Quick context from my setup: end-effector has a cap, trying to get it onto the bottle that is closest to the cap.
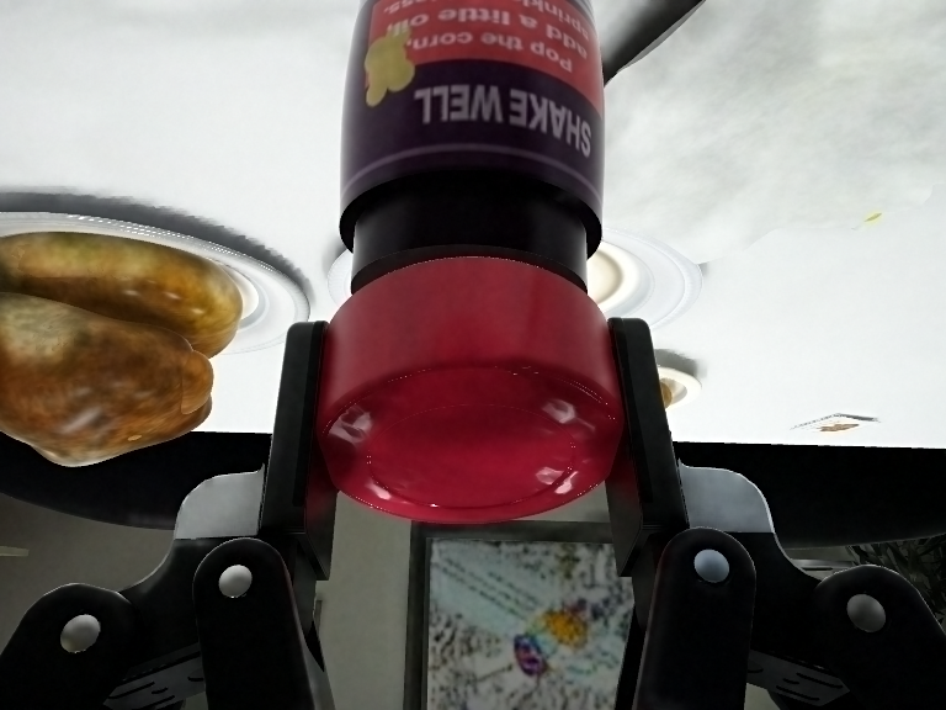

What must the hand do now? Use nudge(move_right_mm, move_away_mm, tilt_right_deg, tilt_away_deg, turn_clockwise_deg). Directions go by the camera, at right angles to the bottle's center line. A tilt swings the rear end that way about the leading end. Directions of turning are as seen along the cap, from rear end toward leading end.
nudge(0.0, -0.3, -3, 20, 0)
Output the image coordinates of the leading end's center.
(467, 356)
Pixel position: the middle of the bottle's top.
(469, 297)
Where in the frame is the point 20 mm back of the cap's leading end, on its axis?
(471, 456)
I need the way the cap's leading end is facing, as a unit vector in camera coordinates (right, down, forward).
[-0.03, -0.79, 0.61]
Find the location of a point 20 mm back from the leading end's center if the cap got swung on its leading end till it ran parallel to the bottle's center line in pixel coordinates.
(464, 470)
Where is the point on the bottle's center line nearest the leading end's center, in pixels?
(467, 356)
